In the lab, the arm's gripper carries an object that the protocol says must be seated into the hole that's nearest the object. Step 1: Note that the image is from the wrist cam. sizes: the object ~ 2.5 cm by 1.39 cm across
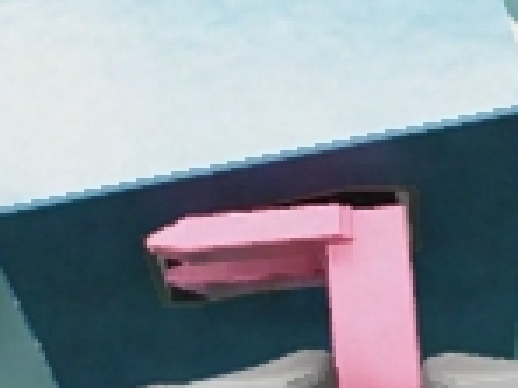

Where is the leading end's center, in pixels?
[281, 235]
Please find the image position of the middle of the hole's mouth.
[286, 246]
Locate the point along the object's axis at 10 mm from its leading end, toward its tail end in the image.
[287, 331]
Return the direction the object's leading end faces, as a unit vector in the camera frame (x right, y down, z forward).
[-0.06, -0.91, 0.41]
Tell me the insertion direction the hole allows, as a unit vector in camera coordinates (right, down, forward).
[-0.19, -0.79, 0.59]
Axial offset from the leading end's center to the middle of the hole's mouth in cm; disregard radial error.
0.41 cm
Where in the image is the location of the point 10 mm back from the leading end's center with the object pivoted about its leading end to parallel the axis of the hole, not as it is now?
[299, 320]
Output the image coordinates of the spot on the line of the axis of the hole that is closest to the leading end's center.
[293, 278]
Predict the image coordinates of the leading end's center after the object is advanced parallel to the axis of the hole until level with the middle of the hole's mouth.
[274, 202]
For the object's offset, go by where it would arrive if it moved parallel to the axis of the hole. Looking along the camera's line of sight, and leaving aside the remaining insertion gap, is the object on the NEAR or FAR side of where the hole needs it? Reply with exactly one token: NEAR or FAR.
NEAR
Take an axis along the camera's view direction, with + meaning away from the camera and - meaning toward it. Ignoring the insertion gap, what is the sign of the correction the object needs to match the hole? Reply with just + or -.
+
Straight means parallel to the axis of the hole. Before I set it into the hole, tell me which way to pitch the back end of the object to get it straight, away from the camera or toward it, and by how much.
Toward the camera by 12°
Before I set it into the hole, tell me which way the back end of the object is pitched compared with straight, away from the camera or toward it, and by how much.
Away from the camera by 12°
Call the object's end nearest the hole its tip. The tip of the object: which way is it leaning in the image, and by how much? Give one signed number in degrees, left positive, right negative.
-8°
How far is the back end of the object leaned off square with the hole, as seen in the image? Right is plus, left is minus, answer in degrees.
-8°
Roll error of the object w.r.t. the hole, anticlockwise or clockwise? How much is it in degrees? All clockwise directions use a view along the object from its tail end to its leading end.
Anticlockwise, 2°
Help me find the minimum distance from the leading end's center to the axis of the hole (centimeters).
0.85 cm
